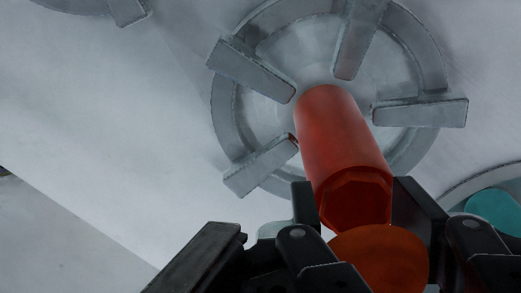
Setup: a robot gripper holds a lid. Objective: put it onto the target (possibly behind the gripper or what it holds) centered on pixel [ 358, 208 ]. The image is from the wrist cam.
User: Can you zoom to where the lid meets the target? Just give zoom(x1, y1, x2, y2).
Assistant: zoom(240, 53, 480, 293)
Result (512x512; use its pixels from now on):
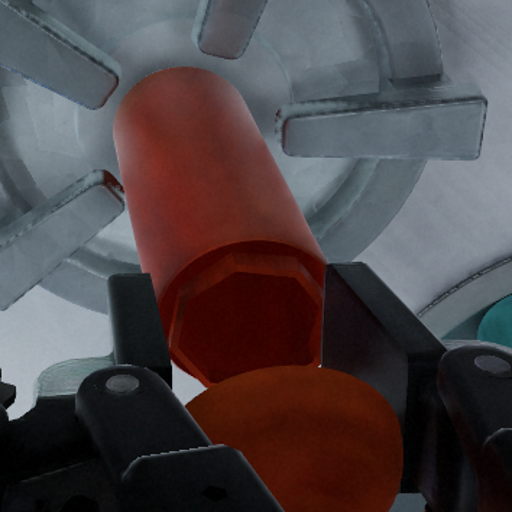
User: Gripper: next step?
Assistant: Swing the lid's rear end 3.6 degrees nearer to the camera, pivoting on its leading end. Move the lid 4.4 mm further from the camera. Then push it straight on.
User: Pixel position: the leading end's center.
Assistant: [276, 454]
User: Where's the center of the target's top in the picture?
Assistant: [251, 331]
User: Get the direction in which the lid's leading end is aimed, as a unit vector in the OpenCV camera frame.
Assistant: [0.00, -0.53, 0.85]
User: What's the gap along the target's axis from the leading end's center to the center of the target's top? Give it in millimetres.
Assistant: 34.6 mm
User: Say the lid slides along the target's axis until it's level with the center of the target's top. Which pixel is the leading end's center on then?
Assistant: [243, 313]
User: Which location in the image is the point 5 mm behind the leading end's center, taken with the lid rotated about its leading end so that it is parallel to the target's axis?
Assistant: [282, 479]
